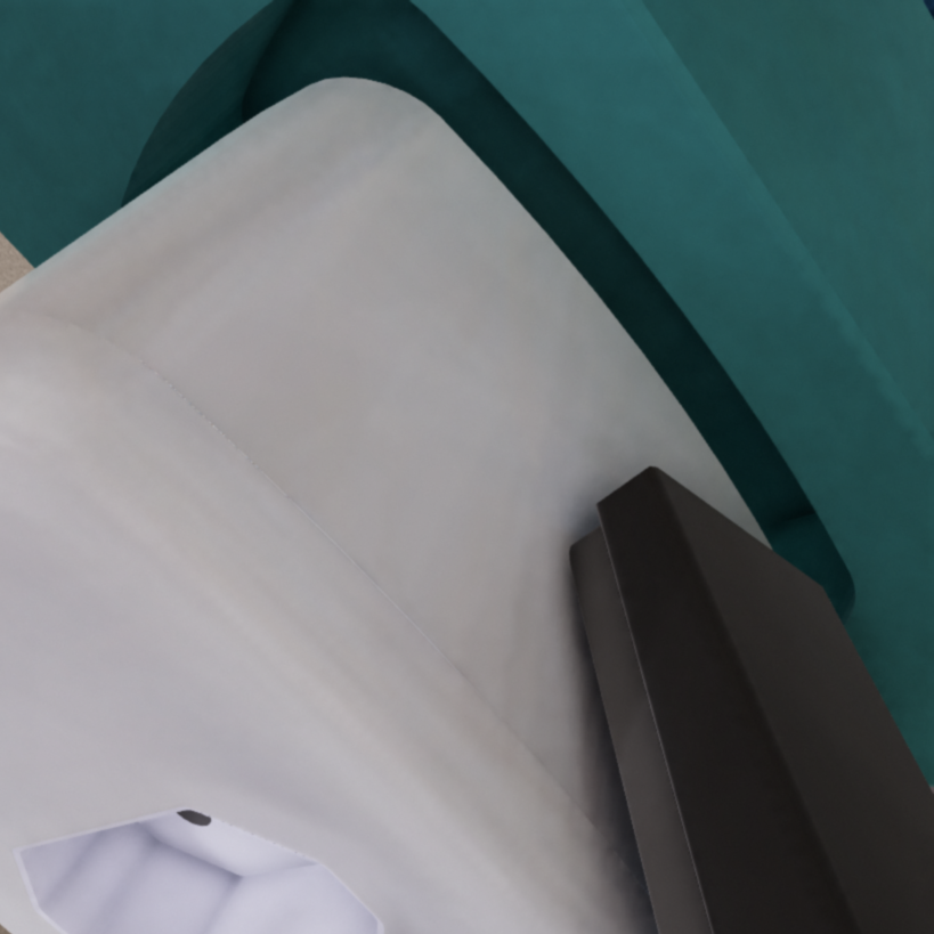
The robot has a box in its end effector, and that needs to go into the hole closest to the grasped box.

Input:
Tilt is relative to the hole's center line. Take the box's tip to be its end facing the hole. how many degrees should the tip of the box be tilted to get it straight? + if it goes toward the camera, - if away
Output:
+15°
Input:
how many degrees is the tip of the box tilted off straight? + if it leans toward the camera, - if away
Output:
-15°
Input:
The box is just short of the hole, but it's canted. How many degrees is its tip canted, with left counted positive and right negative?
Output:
+3°
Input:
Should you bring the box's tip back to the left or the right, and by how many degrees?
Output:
The right, 3°
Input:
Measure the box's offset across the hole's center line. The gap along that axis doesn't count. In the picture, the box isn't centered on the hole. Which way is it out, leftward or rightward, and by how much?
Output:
Rightward, 5 mm
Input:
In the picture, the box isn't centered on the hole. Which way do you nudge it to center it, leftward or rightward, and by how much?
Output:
Leftward, 5 mm
